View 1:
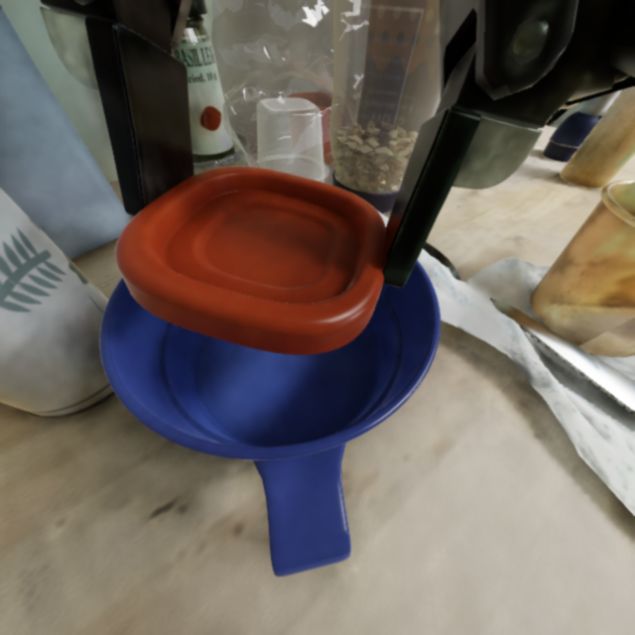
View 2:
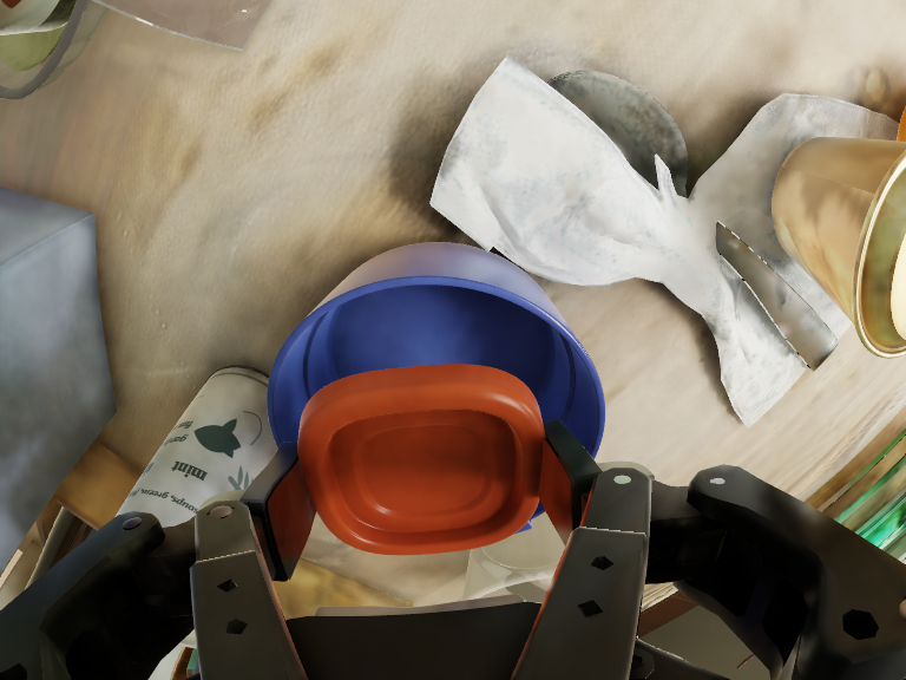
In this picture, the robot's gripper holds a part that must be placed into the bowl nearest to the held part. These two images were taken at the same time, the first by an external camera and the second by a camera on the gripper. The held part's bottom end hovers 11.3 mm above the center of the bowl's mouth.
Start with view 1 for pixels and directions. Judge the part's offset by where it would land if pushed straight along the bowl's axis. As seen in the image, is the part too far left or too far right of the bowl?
Too far left

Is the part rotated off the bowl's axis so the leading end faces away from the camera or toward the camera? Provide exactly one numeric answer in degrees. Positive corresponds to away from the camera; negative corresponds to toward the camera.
2

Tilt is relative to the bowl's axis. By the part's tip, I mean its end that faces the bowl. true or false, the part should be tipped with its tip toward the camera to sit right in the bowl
true
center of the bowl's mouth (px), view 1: (280,280)
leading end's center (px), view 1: (272,250)
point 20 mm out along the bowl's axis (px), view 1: (274,226)
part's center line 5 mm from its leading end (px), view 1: (272,236)
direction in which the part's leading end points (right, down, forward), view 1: [-0.14, 0.60, 0.79]
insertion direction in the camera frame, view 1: [-0.04, 0.62, 0.78]
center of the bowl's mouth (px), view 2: (433,440)
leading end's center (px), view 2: (424,465)
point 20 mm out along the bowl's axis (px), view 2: (428,489)
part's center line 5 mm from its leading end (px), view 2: (424,477)
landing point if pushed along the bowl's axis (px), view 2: (427,438)
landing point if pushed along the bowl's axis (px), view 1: (276,278)
